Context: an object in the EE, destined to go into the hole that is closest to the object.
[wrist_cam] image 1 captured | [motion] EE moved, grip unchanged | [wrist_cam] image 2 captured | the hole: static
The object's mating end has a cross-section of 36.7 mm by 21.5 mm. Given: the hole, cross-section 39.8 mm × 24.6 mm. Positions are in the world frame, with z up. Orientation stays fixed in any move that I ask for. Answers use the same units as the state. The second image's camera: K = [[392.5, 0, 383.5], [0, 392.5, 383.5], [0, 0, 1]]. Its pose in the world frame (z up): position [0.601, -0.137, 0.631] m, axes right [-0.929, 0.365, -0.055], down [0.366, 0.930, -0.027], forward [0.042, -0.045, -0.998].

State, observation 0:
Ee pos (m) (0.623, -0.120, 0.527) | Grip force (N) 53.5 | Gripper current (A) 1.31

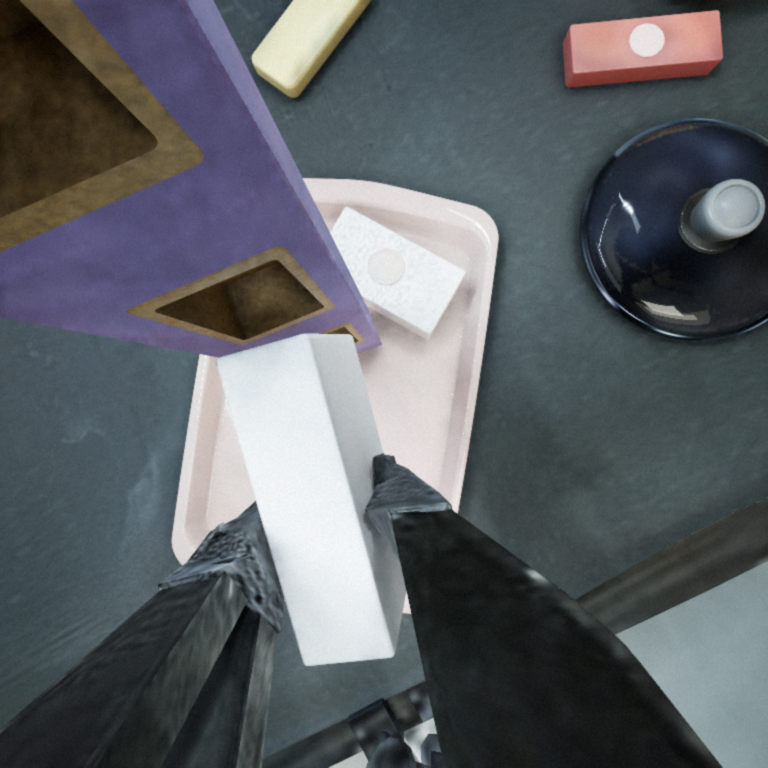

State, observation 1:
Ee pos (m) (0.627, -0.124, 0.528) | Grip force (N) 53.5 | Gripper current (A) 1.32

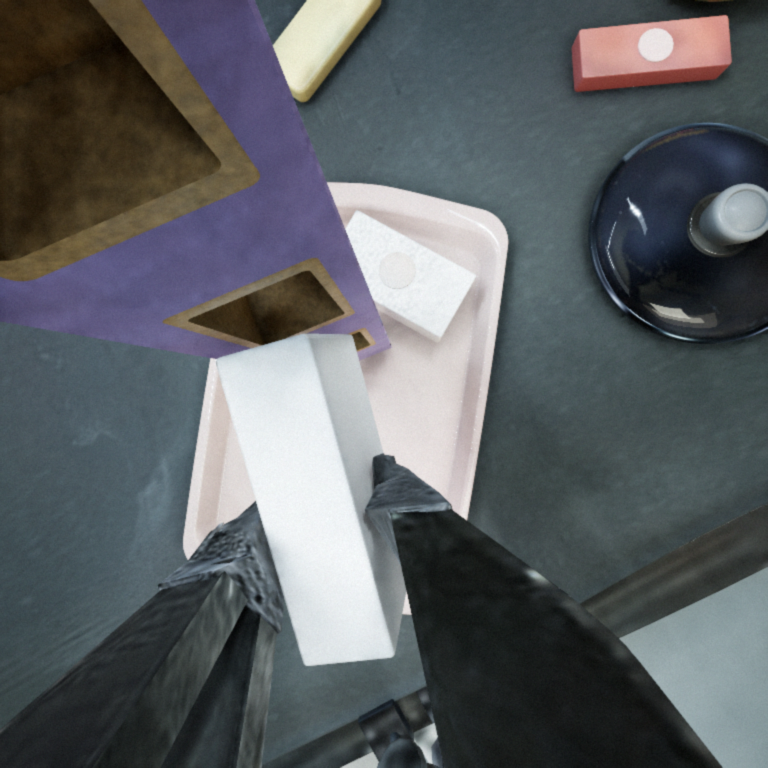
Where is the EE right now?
(0.627, -0.124, 0.528)
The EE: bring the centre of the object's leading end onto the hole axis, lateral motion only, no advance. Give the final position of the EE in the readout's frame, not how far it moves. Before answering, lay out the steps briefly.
Now at (0.627, -0.124, 0.528)
Move by (-0.001, 0.000, 0.007)
x: 0.627 - 0.001 = 0.626
y: -0.124 + 0.000 = -0.124
z: 0.528 + 0.007 = 0.535
Answer: (0.626, -0.124, 0.535)
